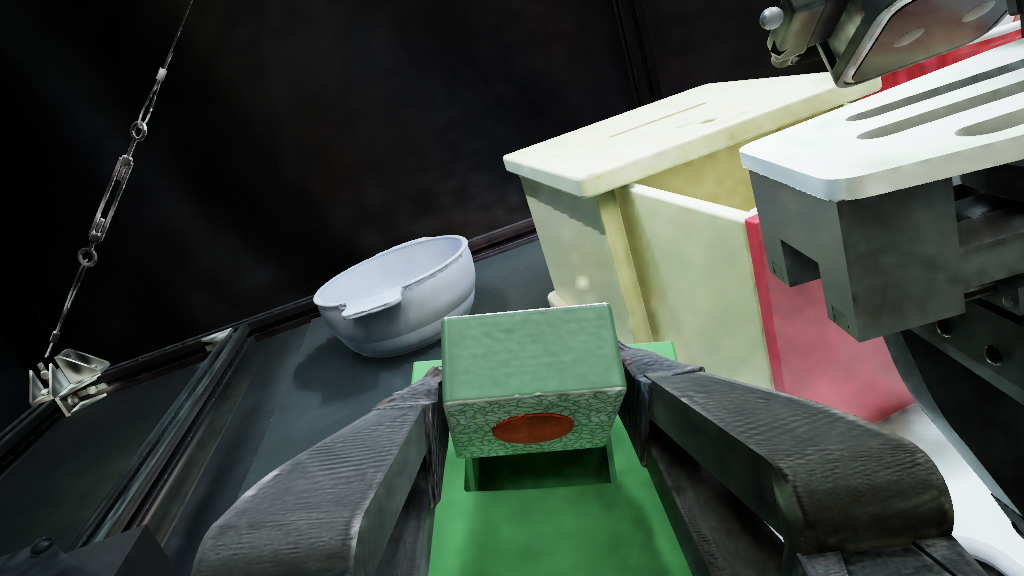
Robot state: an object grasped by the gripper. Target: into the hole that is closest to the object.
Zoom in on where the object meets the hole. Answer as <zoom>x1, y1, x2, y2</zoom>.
<zoom>360, 260, 650, 550</zoom>
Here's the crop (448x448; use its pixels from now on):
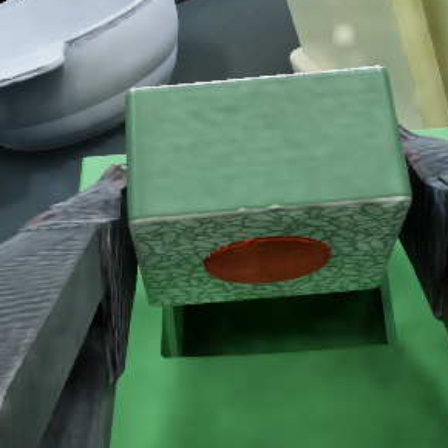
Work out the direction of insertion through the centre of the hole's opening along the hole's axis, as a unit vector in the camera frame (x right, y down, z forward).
[0.11, 0.68, 0.73]
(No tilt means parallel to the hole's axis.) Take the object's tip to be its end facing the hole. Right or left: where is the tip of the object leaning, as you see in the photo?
left
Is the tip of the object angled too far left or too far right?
Too far left
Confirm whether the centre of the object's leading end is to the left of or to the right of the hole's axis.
left
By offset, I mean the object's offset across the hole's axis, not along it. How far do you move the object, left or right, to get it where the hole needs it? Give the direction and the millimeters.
1.3 mm right
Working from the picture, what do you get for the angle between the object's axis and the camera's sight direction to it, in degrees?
20 degrees
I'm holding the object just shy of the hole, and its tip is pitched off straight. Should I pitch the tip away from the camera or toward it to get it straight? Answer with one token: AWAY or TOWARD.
TOWARD
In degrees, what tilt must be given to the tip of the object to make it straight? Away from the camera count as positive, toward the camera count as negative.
-12°
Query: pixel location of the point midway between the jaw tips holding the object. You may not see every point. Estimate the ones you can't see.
[254, 166]
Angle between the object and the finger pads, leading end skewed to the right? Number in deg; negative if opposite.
0
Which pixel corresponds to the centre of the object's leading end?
[258, 235]
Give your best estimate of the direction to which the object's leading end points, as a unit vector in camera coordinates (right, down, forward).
[0.02, 0.52, 0.85]
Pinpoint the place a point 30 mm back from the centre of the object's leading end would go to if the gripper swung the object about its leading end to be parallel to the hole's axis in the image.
[239, 125]
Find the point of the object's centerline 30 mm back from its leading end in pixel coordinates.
[258, 161]
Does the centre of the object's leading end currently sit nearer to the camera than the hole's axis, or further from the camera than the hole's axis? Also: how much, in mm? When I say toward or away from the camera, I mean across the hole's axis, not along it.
further, 5.1 mm
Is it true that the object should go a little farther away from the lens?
No
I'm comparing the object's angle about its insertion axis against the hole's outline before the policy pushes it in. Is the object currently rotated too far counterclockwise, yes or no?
Yes.
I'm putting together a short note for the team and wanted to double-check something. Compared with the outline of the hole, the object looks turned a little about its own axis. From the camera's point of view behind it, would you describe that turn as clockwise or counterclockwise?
Counterclockwise
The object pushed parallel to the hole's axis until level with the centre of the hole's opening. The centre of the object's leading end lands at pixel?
[263, 263]
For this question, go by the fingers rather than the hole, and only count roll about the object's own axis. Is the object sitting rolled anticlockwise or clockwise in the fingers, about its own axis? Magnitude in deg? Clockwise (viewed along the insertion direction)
clockwise, 1 degree
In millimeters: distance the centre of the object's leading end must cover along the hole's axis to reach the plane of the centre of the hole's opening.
9.3 mm
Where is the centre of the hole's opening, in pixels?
[274, 288]
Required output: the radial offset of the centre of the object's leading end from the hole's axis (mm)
5.2 mm
